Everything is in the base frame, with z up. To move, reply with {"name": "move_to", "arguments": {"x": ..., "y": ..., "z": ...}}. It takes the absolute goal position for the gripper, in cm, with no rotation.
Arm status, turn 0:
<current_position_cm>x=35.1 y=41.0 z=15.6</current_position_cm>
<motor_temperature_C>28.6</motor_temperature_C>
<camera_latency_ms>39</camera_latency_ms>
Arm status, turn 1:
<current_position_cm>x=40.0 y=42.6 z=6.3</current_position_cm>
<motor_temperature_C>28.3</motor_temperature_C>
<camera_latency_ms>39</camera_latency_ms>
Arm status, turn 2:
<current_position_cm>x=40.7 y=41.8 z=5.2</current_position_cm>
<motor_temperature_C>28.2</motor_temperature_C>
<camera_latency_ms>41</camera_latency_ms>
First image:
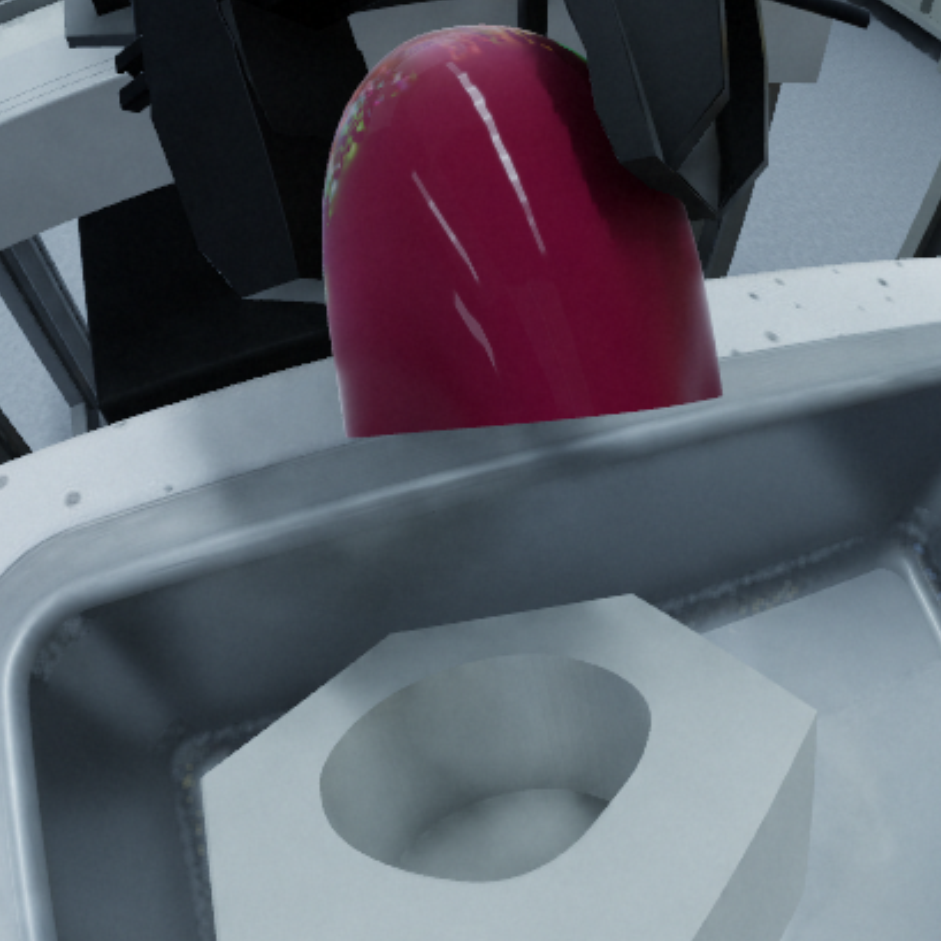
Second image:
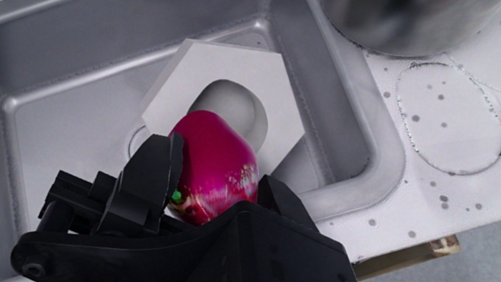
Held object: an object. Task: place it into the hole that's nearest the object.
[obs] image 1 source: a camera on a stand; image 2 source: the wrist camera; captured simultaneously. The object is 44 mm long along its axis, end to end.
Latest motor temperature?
28.2 C
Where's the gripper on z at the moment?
5.2 cm
